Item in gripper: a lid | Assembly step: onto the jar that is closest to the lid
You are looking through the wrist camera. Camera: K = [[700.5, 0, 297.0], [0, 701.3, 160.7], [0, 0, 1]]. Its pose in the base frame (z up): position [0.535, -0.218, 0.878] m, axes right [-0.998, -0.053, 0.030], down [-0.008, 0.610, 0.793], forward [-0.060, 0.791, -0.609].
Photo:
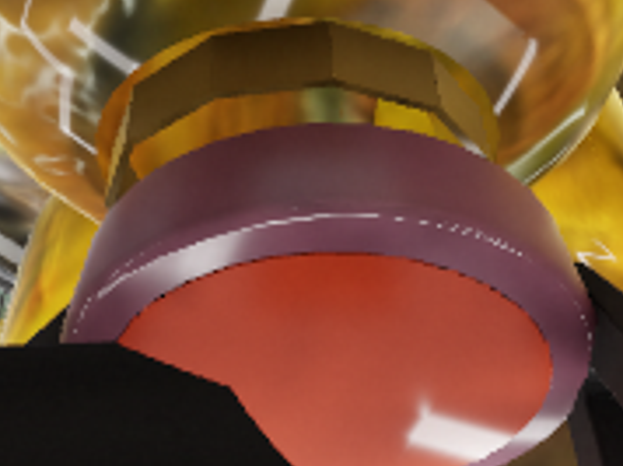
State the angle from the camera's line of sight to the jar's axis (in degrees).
57 deg
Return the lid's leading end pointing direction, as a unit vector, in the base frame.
[-0.04, 0.19, -0.98]
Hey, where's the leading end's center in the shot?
[326, 307]
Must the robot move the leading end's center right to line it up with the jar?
No
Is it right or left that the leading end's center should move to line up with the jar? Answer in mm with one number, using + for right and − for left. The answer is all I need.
-3
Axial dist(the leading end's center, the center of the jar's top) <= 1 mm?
No
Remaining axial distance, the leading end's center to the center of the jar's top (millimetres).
15 mm
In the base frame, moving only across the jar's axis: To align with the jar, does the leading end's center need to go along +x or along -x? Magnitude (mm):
+x, 3 mm
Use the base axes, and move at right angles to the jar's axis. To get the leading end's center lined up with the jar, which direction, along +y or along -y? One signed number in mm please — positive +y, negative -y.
-3
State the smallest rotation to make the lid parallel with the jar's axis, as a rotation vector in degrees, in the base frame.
[-11, -2, 0]
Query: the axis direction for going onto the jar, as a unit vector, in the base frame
[0.00, 0.00, -1.00]
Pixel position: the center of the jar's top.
[302, 213]
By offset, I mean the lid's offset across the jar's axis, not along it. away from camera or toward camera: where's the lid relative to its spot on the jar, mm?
away from camera, 3 mm
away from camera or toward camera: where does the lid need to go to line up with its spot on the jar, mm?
toward camera, 3 mm
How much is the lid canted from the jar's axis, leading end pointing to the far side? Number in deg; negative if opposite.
11
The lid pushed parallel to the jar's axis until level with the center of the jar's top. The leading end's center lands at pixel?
[321, 222]
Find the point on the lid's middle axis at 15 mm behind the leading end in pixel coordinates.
[329, 396]
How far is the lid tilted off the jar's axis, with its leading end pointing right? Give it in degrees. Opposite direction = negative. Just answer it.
1
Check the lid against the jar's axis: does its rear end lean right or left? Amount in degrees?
Left, 1 deg
